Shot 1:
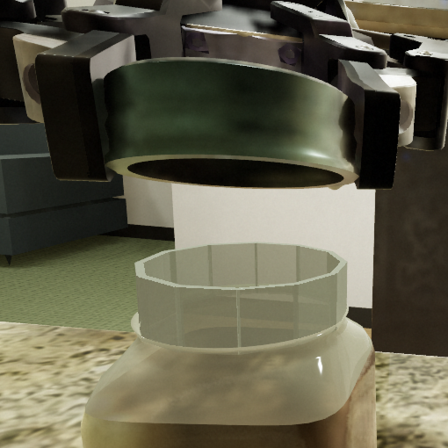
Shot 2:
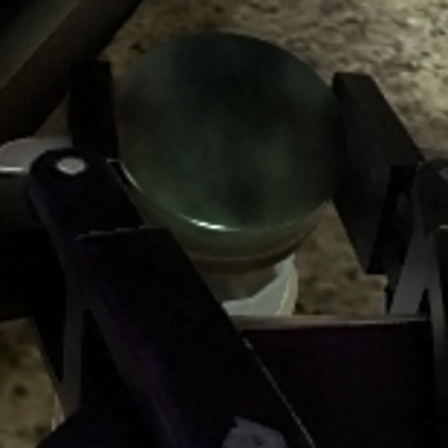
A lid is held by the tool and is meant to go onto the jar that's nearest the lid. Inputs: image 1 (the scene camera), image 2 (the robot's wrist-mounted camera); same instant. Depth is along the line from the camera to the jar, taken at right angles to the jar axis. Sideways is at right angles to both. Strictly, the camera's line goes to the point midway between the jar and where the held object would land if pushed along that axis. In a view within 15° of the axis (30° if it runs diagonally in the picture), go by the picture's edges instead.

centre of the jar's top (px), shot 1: (248, 262)
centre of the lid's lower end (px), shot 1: (245, 176)
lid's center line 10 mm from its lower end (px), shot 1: (243, 126)
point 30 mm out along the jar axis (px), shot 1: (244, 113)
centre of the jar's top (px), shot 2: (202, 235)
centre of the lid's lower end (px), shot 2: (215, 171)
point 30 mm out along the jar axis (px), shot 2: (223, 123)
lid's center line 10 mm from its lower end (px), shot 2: (224, 141)
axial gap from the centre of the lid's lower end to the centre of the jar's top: 17.8 mm
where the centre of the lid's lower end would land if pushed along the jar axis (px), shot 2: (203, 234)
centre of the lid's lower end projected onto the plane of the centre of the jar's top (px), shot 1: (247, 262)

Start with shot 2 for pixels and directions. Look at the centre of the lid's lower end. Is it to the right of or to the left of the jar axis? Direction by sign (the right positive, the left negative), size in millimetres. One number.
0.1

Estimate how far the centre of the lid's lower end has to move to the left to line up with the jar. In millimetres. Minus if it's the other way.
0.1

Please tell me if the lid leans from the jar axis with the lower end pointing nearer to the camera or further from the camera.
further

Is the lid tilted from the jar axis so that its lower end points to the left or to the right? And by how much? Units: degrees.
4° left

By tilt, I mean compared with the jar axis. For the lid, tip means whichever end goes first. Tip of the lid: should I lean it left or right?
Right.

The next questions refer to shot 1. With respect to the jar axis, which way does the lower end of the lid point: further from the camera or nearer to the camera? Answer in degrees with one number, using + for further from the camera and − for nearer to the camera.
-14

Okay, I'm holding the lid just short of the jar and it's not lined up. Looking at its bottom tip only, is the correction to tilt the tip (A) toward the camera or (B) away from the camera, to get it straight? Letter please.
B

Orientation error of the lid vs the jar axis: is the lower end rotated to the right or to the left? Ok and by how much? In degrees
0°
